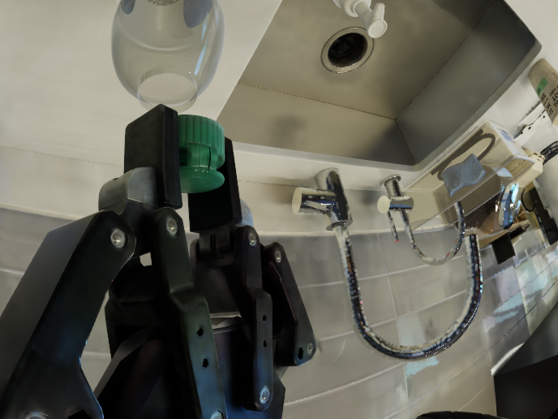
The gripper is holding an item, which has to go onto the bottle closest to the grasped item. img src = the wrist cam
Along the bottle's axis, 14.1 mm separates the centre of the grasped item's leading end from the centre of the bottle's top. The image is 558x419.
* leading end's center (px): (186, 132)
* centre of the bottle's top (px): (167, 87)
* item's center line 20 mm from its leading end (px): (185, 181)
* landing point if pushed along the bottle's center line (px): (184, 106)
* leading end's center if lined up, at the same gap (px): (167, 114)
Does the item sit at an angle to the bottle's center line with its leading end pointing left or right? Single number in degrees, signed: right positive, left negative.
+3
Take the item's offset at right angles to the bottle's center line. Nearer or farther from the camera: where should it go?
nearer
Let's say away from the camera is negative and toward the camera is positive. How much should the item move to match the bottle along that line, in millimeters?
+11.0 mm
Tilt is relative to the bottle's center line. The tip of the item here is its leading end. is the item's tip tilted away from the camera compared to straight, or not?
no
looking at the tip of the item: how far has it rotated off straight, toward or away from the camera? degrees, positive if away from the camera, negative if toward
-11°
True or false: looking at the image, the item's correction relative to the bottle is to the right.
False
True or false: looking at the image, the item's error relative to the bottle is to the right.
True
